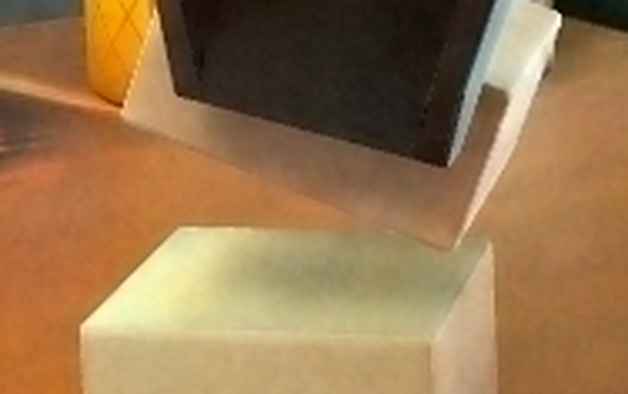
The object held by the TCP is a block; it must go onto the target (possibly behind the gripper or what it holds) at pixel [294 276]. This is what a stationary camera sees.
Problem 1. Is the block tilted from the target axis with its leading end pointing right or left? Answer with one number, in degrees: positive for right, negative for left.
-21
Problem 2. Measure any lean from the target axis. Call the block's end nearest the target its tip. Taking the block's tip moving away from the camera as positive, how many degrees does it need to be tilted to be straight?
-5°
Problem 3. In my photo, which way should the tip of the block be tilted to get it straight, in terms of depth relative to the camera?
Toward the camera
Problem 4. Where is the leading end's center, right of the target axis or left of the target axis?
Right
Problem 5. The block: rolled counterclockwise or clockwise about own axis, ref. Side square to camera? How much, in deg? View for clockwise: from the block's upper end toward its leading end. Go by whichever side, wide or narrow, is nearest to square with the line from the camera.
7° clockwise
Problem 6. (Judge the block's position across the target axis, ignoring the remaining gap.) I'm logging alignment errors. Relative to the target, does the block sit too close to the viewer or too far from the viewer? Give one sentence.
It sits too far from the viewer.
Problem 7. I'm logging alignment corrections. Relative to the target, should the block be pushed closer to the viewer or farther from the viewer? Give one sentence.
It should be pushed closer to the viewer.
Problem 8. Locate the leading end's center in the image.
[323, 141]
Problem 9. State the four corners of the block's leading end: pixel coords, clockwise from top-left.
[114, 122], [213, 39], [510, 158], [451, 259]
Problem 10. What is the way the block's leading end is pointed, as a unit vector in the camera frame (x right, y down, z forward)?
[-0.32, 0.92, 0.22]
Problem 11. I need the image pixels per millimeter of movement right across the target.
11.6
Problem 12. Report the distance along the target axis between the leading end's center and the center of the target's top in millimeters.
11.4 mm
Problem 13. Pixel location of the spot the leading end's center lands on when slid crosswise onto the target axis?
[288, 147]
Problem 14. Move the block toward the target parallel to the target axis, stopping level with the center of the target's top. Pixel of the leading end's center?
[329, 269]
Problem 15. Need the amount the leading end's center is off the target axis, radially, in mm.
3.5
